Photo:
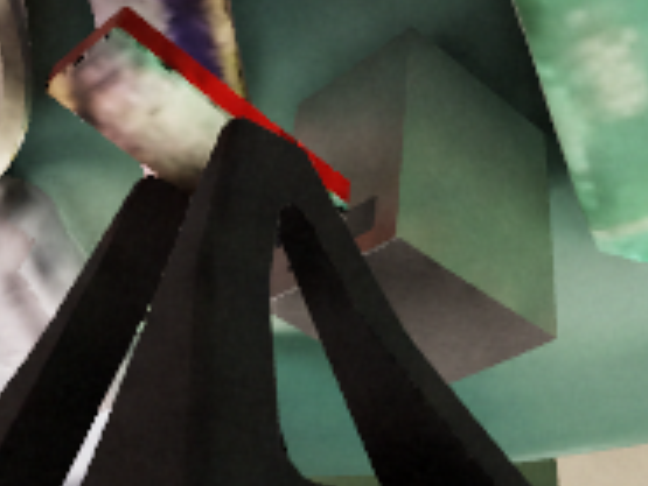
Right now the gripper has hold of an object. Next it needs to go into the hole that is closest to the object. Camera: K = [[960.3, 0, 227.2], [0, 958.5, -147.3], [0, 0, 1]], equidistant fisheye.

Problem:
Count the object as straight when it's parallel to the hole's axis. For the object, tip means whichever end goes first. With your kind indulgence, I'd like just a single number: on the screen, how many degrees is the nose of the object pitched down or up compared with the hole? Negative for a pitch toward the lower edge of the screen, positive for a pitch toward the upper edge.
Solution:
-2°
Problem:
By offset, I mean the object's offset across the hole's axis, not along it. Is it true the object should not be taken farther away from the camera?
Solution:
Yes
